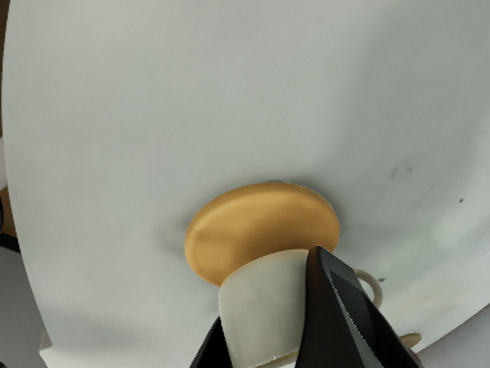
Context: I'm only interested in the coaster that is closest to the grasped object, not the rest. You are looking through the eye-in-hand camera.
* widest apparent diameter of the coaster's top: 157 px
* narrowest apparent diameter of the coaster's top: 96 px
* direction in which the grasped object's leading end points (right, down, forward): [-0.32, -0.73, 0.61]
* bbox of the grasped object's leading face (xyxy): [221, 246, 313, 294]
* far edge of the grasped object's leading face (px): (270, 289)
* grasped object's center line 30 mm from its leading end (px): (291, 334)
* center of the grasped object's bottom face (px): (268, 273)
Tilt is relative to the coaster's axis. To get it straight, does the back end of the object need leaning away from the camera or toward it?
Toward the camera
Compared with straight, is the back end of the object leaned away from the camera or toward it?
Away from the camera
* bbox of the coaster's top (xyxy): [184, 191, 340, 290]
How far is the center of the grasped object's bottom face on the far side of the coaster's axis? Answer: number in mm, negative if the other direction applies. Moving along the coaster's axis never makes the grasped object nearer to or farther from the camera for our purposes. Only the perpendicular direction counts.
3.3
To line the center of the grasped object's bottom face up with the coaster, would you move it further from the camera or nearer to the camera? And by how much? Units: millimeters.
nearer, 3.3 mm
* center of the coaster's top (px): (264, 251)
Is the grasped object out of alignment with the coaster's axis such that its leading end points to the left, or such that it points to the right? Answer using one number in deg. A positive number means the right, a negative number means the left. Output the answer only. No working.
-8
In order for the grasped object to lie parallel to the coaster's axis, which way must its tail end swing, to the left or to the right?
left
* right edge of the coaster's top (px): (340, 234)
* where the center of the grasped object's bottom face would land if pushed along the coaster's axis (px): (264, 255)
